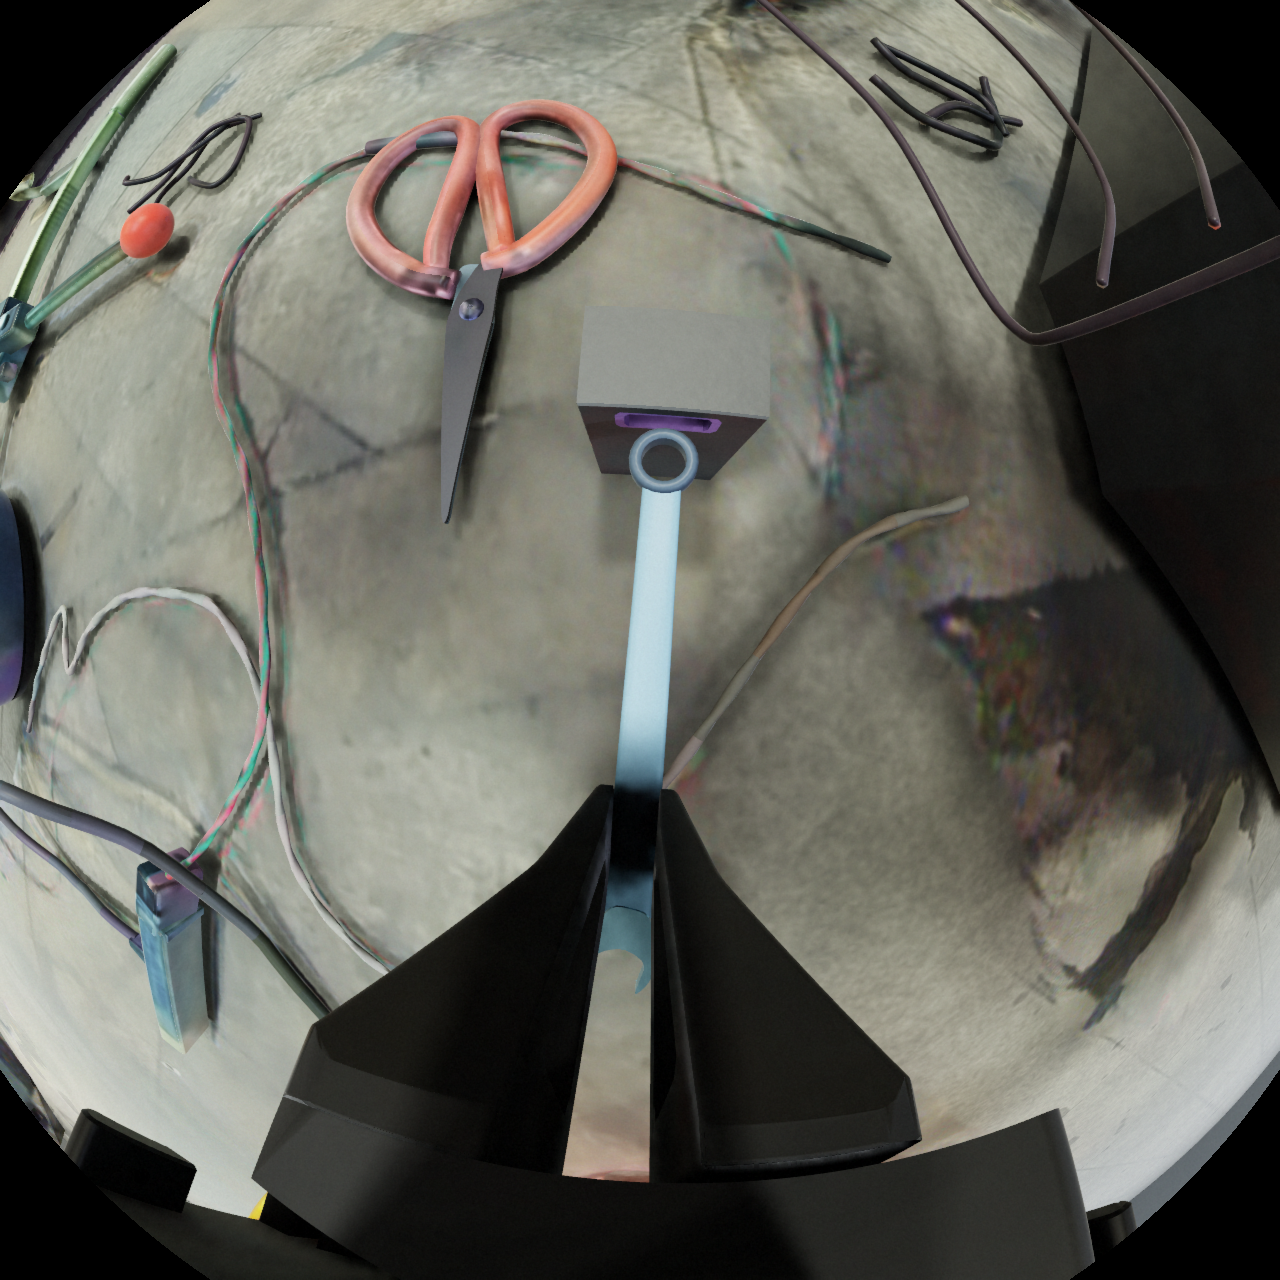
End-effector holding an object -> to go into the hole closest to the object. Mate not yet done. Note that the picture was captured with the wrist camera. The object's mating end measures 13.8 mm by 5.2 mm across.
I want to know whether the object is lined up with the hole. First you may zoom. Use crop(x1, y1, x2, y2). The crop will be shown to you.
crop(510, 390, 820, 700)
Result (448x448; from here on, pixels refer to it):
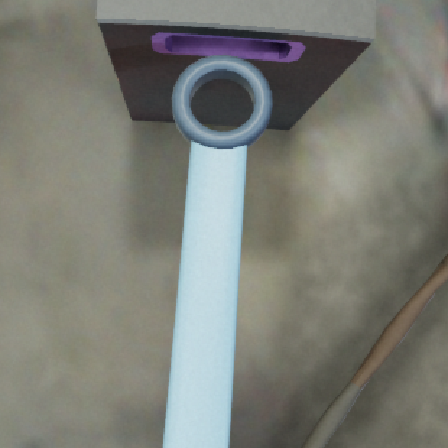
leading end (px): [225, 58]
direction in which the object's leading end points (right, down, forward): [0.08, -1.00, -0.04]
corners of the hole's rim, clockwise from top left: [164, 34], [294, 43], [284, 60], [165, 52]

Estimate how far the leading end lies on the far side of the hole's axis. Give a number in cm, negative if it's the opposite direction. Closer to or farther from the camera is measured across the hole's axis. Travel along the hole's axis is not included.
-0.55

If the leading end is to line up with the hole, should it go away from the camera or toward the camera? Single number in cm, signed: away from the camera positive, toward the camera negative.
0.55

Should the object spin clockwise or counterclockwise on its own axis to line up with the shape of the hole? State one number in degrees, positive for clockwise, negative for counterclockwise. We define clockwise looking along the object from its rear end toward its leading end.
3

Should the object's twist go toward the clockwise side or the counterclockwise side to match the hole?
clockwise

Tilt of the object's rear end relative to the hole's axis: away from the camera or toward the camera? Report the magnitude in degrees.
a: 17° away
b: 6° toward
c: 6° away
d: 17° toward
b
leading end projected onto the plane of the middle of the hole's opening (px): [226, 37]

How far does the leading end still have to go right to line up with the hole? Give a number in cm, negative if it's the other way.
0.02
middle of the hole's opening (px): [227, 47]
